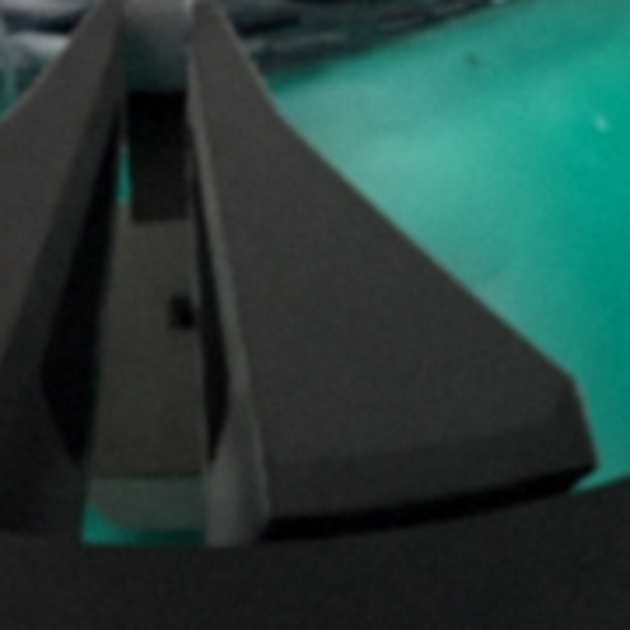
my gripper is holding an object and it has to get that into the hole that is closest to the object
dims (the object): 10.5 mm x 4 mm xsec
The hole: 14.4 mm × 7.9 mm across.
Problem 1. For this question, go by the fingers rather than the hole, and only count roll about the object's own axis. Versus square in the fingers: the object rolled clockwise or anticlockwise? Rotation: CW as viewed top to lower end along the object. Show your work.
Across its lower end, its midline runs from [129, 219] to [191, 214]
Square in the fingers, that would run from [129, 216] to [192, 217]
So it's rolled about 7° anticlockwise
So: Anticlockwise
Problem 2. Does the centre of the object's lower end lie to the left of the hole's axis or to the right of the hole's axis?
Left
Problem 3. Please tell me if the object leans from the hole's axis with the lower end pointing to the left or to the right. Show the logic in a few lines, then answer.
Lower end at [161, 217]
30 mm back along its center line: [158, 103]
If it were straight, that would be at [118, 98]
The difference has a component of 36.1 px to the right
At about 6.93 px/mm, that's 36.1 / 6.93 = 5.2 mm
Its top leans asin(5.2 / 30) = 10° that way, so its lower end points to the left
So: Left
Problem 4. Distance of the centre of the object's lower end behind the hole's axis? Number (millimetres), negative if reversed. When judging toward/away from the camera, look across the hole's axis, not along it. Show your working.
Lower end at [161, 217], hole at [207, 310]
Gap along the axis ≈ 22.9 mm
Pushed straight in, it lands at [186, 283]
Its miss has a component of 31.7 px away from the viewer
Scale that way ≈ 4.27 px/mm
Offset = 31.7 / 4.27 = 7.4 mm
So: 7.4
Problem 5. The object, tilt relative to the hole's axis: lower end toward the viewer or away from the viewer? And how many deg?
6° away
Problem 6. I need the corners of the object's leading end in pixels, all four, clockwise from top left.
[129, 210], [190, 205], [193, 223], [130, 228]
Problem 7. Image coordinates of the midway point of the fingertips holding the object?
[158, 28]
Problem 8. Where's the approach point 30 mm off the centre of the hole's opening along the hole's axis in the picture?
[175, 221]
